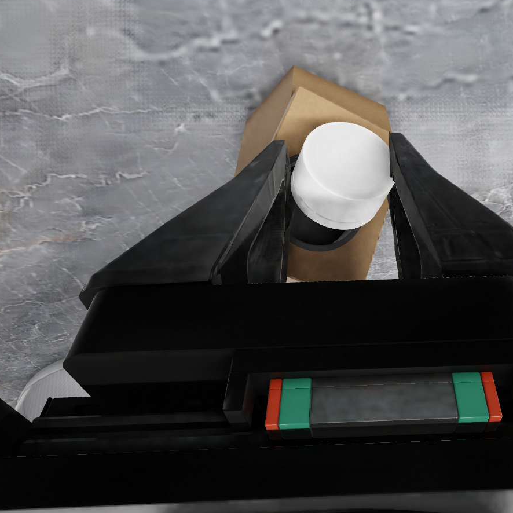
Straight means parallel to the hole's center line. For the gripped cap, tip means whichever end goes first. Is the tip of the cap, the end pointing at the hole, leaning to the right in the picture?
Yes
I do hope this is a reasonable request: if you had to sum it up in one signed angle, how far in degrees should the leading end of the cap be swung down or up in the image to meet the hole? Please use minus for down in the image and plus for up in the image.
+20°
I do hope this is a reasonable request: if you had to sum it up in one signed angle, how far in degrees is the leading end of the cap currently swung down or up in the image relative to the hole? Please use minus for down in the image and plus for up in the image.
-20°
